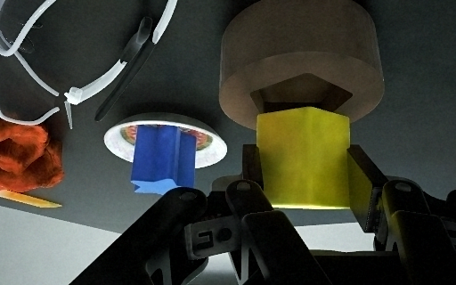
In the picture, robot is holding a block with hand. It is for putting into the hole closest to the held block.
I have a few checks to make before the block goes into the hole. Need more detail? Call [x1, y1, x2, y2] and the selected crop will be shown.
[190, 0, 400, 210]
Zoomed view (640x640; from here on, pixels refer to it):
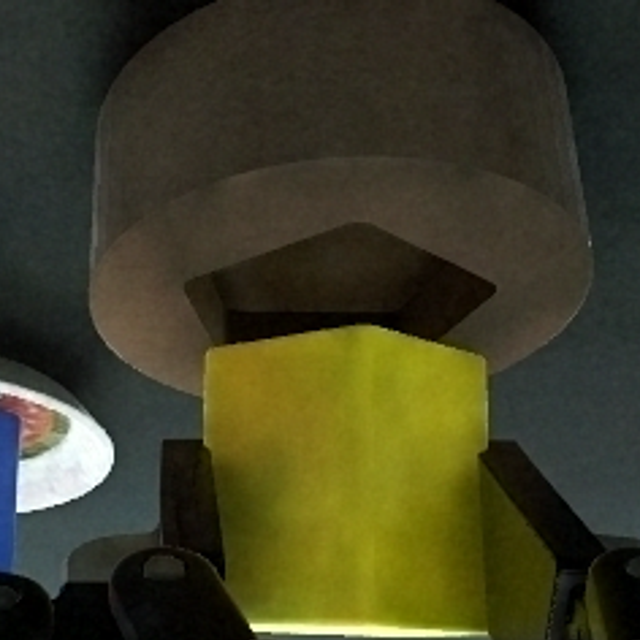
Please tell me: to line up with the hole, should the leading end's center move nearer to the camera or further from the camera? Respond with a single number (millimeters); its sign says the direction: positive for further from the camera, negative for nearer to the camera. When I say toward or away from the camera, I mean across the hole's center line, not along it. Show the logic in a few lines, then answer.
Leading end at [338, 364], hole at [332, 311]
Gap along the axis ≈ 7.8 mm
Pushed straight in, it lands at [335, 318]
Its miss has a component of 7.7 px further from the camera
Scale that way ≈ 3.22 px/mm
Offset = 7.7 / 3.22 = 2.4 mm
So: -2.4
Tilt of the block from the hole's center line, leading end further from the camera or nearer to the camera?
Nearer
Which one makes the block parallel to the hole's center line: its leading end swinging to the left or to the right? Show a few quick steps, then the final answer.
Leading end at [338, 364]
30 mm back along its center line: [338, 564]
If it were straight, that would be at [348, 555]
The difference has a component of 10.6 px to the left
At about 7.16 px/mm, that's 10.6 / 7.16 = 1.5 mm
Its rear end leans asin(1.5 / 30) = 3° that way, so its leading end points to the right
So: Left
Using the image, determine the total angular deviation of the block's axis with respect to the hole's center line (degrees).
12
